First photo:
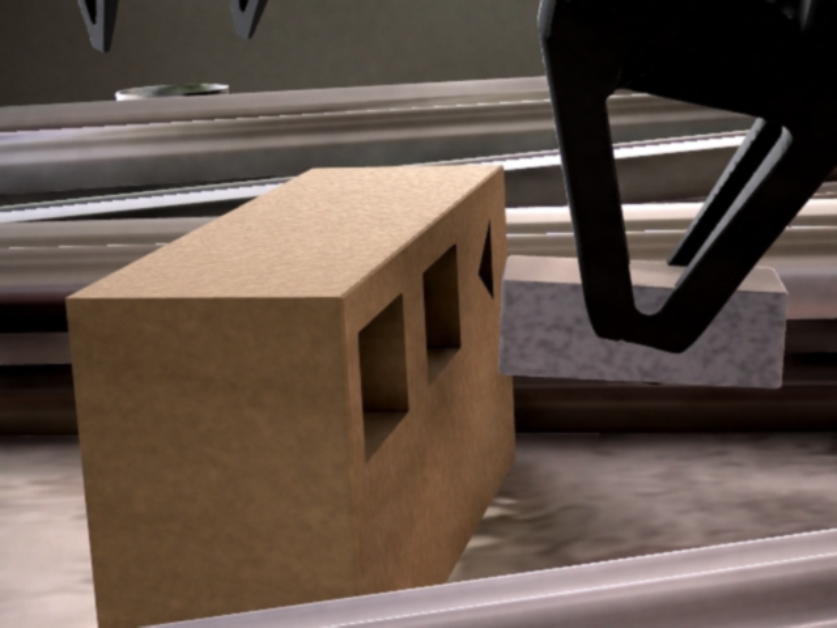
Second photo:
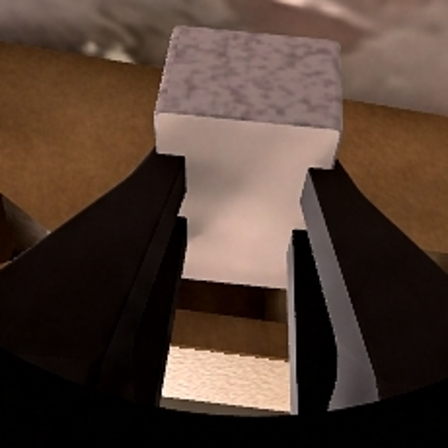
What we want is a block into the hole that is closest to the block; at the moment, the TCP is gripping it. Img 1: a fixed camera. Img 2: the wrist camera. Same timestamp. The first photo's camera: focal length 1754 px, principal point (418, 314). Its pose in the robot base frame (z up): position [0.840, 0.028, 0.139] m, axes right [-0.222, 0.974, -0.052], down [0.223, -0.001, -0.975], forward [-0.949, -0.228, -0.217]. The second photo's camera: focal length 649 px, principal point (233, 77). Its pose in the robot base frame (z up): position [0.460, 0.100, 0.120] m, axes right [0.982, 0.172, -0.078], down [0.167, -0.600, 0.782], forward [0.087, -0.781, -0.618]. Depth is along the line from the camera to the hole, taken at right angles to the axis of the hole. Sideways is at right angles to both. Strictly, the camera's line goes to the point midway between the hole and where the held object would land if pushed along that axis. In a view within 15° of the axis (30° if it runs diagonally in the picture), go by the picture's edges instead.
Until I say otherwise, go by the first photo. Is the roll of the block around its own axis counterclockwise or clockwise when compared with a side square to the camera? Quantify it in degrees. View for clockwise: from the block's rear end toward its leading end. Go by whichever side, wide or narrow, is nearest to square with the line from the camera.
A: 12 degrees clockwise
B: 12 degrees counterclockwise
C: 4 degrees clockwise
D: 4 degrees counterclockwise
B
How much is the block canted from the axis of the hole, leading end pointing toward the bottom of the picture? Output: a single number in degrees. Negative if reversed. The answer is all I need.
-3
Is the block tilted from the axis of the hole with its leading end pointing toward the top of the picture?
Yes
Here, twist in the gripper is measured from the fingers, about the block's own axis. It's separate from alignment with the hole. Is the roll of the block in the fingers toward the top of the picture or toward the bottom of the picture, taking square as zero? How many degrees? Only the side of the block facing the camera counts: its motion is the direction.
Up, 1 degree
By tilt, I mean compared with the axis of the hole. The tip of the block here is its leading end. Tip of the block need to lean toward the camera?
No
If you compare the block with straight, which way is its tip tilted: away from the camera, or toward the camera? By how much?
Toward the camera, 8 degrees
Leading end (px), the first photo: (503, 312)
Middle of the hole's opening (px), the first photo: (442, 312)
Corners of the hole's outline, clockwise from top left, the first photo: (422, 273), (456, 242), (461, 347), (428, 387)
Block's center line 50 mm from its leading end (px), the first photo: (739, 323)
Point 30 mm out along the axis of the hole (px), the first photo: (581, 311)
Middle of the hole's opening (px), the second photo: (226, 265)
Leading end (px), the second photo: (235, 243)
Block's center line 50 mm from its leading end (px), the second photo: (249, 103)
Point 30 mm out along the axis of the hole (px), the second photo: (249, 212)
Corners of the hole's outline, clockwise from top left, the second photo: (164, 211), (294, 230), (292, 324), (149, 305)
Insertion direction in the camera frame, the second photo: [-0.17, 0.60, 0.78]
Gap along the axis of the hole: 13.2 mm
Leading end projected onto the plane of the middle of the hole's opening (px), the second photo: (226, 264)
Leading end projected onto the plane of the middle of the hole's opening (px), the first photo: (442, 313)
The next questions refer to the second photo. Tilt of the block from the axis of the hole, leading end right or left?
Right
